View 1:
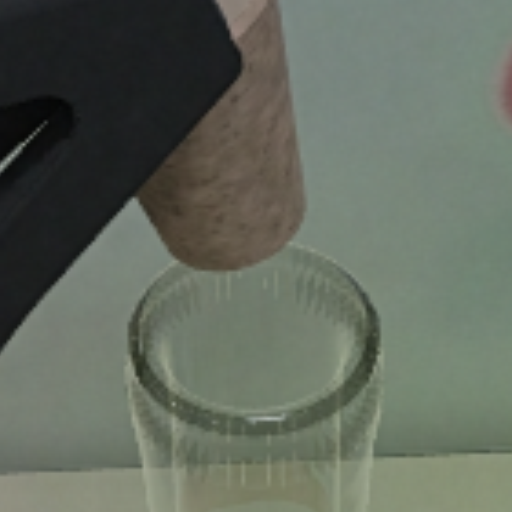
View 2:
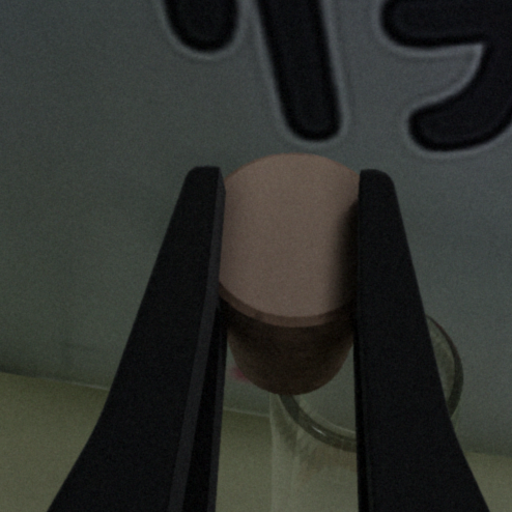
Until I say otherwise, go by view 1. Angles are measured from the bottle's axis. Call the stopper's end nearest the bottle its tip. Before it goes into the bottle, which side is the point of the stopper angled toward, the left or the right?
It's angled toward the right.

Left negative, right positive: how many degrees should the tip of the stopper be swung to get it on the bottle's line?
-11°

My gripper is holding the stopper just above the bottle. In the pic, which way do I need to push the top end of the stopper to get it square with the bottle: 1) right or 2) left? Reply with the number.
1

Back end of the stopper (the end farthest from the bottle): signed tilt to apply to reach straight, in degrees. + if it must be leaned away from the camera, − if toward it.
3°

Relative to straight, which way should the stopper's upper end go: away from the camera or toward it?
Its upper end should go away from the camera.

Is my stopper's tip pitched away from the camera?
Yes.

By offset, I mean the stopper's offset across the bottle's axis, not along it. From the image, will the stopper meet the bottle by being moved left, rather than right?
No

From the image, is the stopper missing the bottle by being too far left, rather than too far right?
Yes

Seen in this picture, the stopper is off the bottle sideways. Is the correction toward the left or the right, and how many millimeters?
Toward the right, 1.7 mm

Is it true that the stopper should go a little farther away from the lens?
No

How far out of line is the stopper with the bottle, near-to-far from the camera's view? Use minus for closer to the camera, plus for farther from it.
+11.6 mm

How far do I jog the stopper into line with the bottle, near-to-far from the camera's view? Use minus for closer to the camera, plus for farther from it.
-11.6 mm
